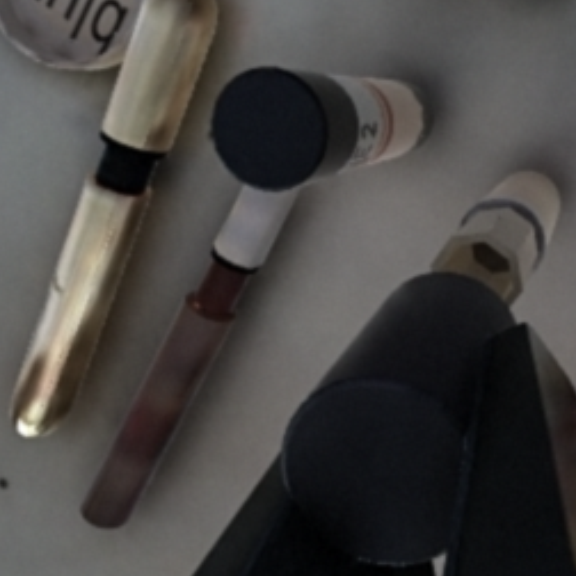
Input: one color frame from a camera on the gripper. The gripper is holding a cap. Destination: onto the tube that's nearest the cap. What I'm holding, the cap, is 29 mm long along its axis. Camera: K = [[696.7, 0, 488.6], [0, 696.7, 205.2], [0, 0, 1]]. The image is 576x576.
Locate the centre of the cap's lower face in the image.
x=447, y=339
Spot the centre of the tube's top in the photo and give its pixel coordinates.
x=475, y=278
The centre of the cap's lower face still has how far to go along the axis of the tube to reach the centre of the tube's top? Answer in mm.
17.1 mm
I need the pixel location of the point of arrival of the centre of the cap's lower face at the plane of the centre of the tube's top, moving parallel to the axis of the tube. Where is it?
x=472, y=301
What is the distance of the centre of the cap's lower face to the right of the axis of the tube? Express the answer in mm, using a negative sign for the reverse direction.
-0.6
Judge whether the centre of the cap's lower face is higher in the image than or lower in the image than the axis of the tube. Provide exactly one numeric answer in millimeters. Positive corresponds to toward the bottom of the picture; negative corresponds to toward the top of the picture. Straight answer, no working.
3.6
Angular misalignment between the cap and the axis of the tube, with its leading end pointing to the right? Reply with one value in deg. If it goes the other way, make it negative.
-0.5
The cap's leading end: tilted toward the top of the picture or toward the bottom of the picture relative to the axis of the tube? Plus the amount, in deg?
up, 4.5 degrees
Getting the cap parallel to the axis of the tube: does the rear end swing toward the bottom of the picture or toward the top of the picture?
up
